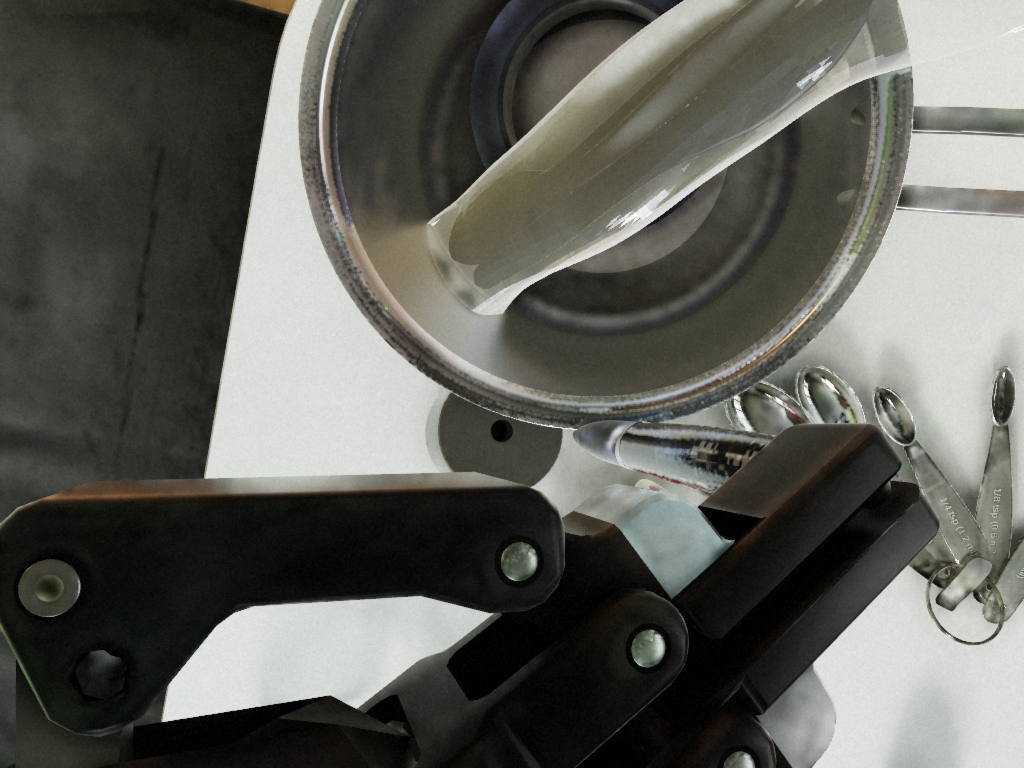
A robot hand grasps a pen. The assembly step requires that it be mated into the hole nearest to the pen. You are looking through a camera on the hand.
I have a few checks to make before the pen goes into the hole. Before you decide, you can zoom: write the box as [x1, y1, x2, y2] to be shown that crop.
[440, 340, 630, 530]
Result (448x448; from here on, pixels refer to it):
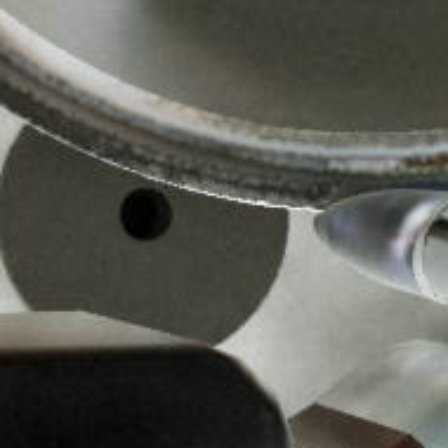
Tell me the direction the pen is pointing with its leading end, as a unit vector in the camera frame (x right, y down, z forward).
[-0.21, 0.01, 0.98]
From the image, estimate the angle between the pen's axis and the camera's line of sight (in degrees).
17 deg
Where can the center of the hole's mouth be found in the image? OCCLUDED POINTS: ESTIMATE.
(146, 214)
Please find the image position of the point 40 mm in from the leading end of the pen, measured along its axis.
(432, 243)
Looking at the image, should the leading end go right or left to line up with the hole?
Left
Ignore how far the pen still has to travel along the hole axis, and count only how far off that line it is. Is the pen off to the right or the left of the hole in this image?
The right
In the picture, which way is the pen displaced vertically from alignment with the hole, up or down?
Down
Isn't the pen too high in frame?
No
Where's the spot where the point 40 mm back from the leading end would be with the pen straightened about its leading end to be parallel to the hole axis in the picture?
(443, 215)
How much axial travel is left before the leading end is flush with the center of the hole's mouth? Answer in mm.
Unclear from nearly end-on: about 53 to 86 mm. A side view would settle it.
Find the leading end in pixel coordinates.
(324, 224)
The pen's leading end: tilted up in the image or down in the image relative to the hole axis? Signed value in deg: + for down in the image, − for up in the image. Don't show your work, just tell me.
-4
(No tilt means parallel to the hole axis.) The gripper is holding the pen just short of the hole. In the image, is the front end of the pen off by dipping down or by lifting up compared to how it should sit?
up
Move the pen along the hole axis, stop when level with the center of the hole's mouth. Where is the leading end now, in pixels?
(178, 234)
